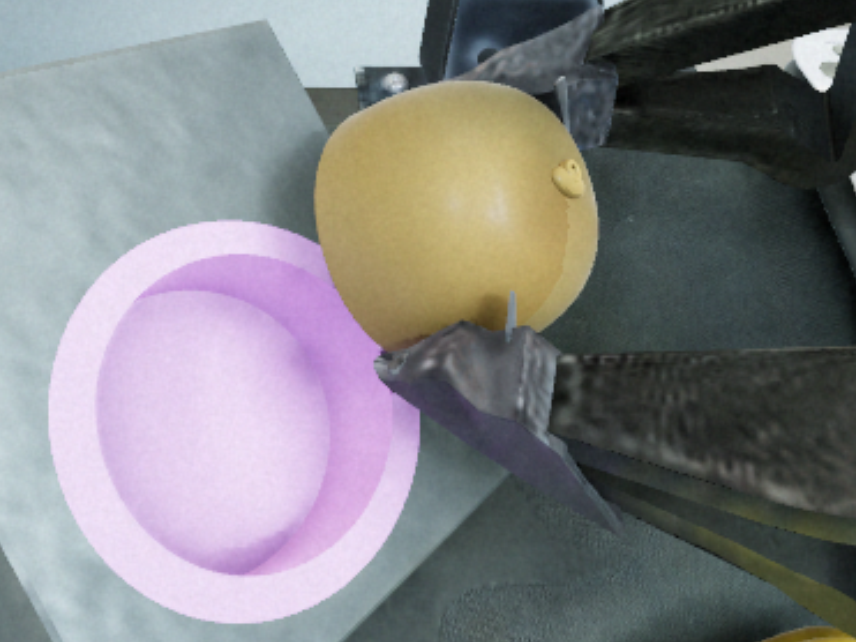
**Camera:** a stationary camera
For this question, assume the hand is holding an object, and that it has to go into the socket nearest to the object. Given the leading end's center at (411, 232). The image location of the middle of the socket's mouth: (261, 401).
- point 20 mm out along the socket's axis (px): (332, 369)
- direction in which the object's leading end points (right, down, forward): [-0.81, 0.28, 0.52]
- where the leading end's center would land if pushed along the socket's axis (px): (363, 260)
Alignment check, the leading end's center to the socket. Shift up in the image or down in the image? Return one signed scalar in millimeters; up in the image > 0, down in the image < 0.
-13.2
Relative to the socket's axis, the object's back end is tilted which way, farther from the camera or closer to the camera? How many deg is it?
farther, 8 degrees
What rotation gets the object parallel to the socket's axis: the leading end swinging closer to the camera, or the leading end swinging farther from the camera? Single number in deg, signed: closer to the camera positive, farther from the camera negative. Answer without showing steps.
-8
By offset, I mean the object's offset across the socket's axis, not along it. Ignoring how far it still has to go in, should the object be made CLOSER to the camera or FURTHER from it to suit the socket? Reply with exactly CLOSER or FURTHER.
CLOSER
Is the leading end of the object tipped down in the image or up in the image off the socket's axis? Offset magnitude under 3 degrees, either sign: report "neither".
up
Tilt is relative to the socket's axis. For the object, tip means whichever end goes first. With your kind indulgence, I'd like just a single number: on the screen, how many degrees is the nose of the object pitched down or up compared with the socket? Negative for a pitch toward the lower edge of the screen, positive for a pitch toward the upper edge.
+8°
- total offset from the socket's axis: 33.5 mm
